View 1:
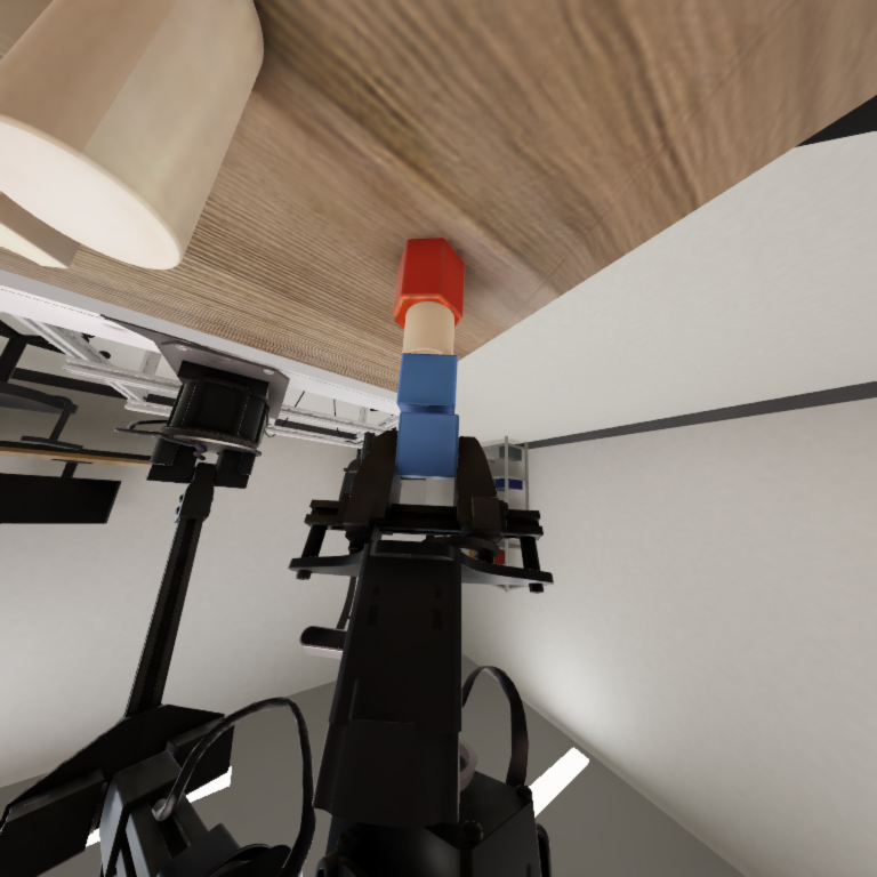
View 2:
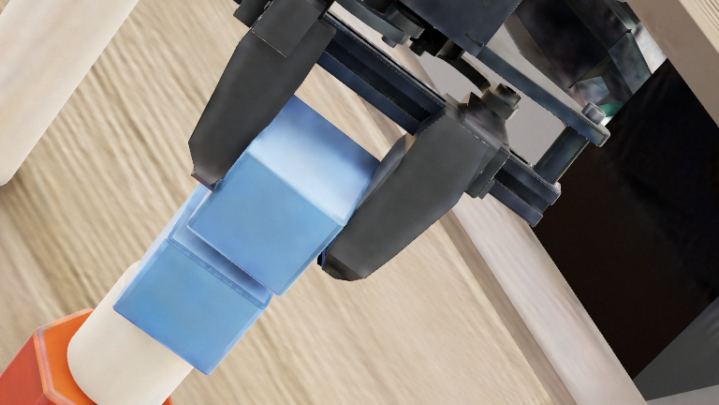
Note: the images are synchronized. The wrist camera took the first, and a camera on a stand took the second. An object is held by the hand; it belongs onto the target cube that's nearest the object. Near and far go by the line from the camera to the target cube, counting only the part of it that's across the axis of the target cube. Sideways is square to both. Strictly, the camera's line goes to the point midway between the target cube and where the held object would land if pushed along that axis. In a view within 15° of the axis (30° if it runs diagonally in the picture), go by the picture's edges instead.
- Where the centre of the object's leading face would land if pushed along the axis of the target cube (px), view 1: [430, 413]
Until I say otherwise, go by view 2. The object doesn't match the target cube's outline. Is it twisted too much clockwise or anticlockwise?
clockwise
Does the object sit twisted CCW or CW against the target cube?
It sits twisted 1.5° CW.
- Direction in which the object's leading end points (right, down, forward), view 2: [-0.53, 0.60, 0.60]
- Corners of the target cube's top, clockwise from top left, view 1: [395, 403], [455, 406], [453, 423], [404, 420]
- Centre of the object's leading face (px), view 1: [430, 420]
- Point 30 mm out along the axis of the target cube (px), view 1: [423, 469]
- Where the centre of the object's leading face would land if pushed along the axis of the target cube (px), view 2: [243, 241]
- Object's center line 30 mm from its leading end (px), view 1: [427, 477]
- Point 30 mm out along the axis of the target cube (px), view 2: [298, 163]
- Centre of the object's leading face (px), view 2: [252, 231]
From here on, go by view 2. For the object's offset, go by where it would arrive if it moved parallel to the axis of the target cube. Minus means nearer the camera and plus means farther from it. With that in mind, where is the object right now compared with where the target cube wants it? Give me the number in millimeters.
+2.4 mm
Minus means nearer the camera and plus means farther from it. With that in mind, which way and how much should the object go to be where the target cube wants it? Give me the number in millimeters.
-2.4 mm
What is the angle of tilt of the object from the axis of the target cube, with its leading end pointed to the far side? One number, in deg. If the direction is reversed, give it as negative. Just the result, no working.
2.2
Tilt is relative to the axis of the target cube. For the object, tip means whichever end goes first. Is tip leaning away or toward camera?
away
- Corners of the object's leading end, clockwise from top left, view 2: [226, 164], [318, 235], [279, 300], [183, 227]
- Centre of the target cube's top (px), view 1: [427, 414]
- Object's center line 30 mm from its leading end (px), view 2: [316, 156]
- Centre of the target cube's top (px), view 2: [234, 241]
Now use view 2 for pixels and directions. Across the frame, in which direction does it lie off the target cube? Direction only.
right
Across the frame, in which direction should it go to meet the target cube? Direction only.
left
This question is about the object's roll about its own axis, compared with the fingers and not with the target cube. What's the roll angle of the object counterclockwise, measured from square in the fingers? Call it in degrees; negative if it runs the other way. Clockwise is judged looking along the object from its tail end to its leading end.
-1.3
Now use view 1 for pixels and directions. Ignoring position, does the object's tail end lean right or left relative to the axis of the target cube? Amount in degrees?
Right, 0.9°
